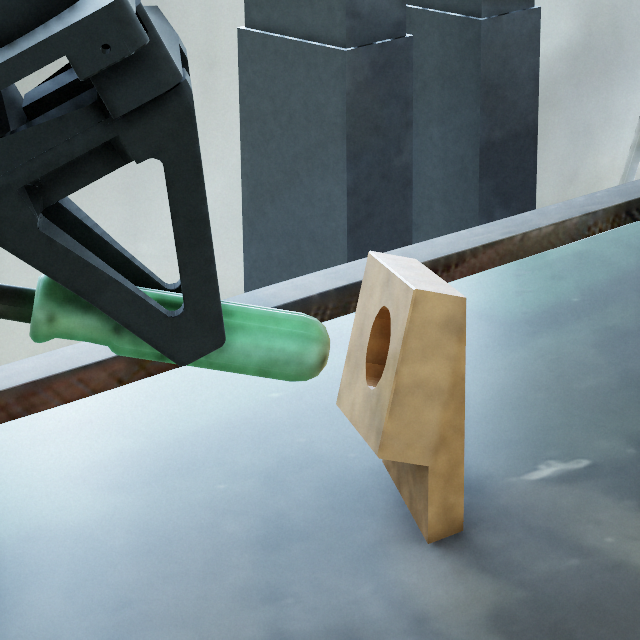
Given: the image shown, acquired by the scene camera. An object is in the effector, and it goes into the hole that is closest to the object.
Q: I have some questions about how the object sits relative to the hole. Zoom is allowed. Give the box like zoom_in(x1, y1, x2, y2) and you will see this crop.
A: zoom_in(200, 260, 430, 490)
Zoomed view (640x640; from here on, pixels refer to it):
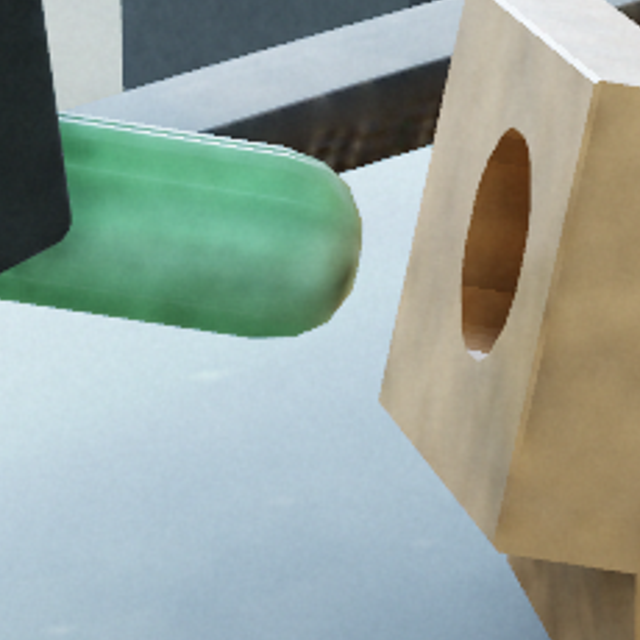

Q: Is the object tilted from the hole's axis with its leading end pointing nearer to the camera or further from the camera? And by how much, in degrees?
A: 4° nearer

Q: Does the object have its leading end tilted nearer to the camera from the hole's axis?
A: Yes

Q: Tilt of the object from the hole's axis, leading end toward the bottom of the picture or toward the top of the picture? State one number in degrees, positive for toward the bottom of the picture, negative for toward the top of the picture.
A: -1
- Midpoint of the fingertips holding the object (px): (7, 229)
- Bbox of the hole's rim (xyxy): [460, 128, 531, 359]
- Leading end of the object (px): (357, 257)
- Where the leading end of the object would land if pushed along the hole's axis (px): (487, 278)
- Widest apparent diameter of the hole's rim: 233 px
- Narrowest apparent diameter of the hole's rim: 59 px
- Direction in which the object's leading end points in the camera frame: [0.98, 0.16, 0.16]
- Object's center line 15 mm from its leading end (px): (212, 234)
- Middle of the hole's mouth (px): (495, 243)
